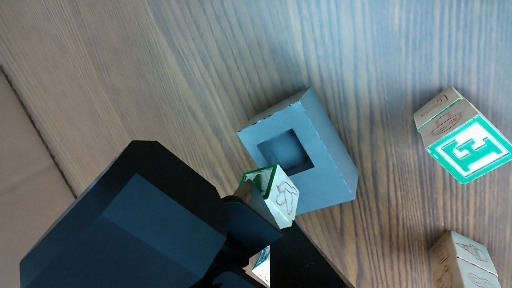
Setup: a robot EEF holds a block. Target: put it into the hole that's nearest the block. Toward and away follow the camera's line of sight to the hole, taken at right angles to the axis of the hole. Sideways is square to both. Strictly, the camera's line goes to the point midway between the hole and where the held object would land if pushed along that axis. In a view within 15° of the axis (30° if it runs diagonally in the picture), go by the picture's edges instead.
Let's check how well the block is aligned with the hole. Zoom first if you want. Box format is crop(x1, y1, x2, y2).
crop(210, 120, 360, 270)
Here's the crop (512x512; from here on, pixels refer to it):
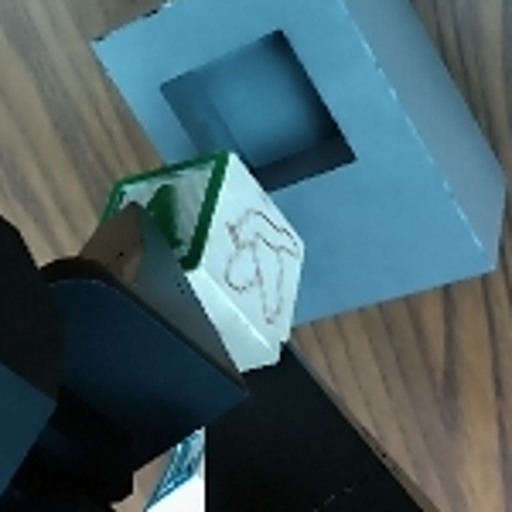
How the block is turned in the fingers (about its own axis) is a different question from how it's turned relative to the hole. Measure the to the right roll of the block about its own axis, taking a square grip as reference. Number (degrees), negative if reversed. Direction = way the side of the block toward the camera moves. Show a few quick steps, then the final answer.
Across its leading end, its midline runs from (153, 224) to (271, 196)
Square in the fingers, that would run from (161, 232) to (263, 187)
So it's rolled about 11° to the right
=> 11
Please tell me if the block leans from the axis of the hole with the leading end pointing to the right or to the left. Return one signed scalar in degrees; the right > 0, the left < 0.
-12
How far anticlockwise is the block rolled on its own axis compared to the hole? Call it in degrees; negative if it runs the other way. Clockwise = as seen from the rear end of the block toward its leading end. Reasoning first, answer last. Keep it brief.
Across its leading end, its midline runs from (153, 224) to (271, 196)
Matched to the hole, that would run from (156, 227) to (268, 192)
So it's rolled about 4° clockwise
=> -4
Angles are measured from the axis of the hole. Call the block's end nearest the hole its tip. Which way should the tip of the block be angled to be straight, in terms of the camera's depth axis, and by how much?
Away from the camera, 12°
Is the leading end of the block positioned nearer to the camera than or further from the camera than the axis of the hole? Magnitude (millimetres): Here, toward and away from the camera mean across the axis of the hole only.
10.4 mm further
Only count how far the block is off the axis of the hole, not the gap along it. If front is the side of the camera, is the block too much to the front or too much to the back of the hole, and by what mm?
Too much to the back, 10.4 mm.
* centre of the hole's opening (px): (255, 122)
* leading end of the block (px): (209, 210)
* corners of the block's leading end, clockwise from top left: (113, 179), (232, 145), (307, 242), (190, 267)
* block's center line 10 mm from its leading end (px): (199, 248)
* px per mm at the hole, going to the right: 4.5
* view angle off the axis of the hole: 32°
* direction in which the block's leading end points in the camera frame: [0.25, -0.66, 0.71]
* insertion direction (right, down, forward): [0.36, -0.42, 0.83]
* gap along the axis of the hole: 22.4 mm
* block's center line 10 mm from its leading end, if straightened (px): (194, 237)
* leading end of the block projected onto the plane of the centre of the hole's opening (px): (241, 158)
